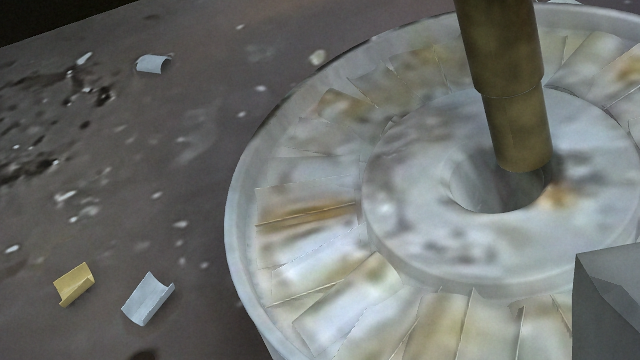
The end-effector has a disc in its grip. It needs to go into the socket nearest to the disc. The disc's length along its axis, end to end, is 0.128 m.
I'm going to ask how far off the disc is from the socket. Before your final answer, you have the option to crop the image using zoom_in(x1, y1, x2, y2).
zoom_in(280, 0, 640, 360)
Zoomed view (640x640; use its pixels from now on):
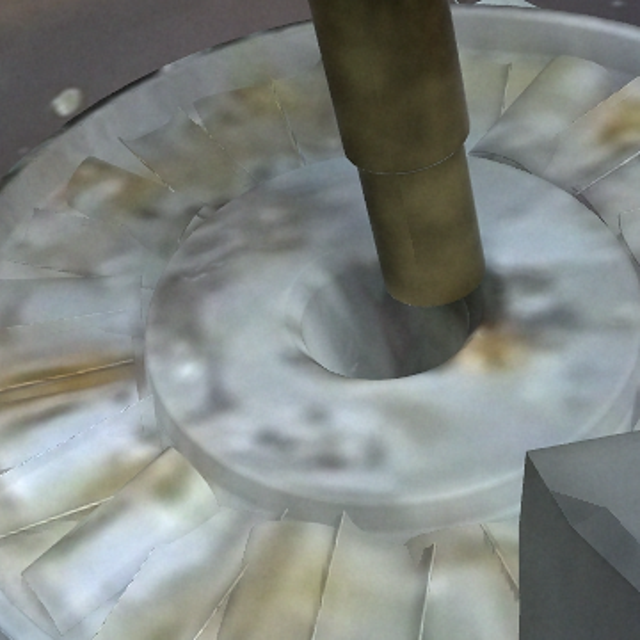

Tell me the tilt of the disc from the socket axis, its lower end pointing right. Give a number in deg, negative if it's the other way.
6.0

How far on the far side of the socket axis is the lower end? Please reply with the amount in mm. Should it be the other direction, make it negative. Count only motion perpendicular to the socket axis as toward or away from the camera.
3

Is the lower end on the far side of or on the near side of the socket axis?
Far side

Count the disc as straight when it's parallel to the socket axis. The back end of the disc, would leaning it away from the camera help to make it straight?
No

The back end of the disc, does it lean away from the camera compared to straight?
Yes

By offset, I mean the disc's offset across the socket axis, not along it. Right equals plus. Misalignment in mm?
7 mm

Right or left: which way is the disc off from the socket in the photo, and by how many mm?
Right, 7 mm
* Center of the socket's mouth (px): x=382, y=305
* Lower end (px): x=434, y=275
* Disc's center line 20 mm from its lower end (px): x=409, y=150
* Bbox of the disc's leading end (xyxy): [384, 244, 486, 308]
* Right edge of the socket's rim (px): x=481, y=297
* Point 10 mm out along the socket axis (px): x=376, y=250
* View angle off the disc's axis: 52.3°
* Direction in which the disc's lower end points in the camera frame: [0.31, 0.76, 0.57]
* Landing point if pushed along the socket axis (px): x=435, y=283
